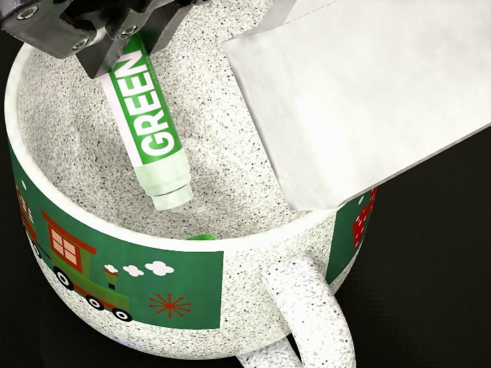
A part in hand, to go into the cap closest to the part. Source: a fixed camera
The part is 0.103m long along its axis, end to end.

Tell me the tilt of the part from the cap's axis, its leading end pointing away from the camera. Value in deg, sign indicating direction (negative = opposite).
+2
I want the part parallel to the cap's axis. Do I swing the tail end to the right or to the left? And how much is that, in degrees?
Right, 3°
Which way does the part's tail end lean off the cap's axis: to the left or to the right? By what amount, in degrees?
Left, 3°
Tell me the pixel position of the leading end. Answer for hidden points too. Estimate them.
(178, 212)
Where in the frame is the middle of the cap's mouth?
(192, 241)
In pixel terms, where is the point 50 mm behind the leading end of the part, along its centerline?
(127, 74)
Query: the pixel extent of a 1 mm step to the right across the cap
2.9
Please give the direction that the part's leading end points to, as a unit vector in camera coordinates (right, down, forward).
[0.33, 0.91, 0.24]
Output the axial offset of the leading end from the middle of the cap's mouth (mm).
11.6 mm
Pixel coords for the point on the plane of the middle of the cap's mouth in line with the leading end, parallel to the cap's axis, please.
(188, 243)
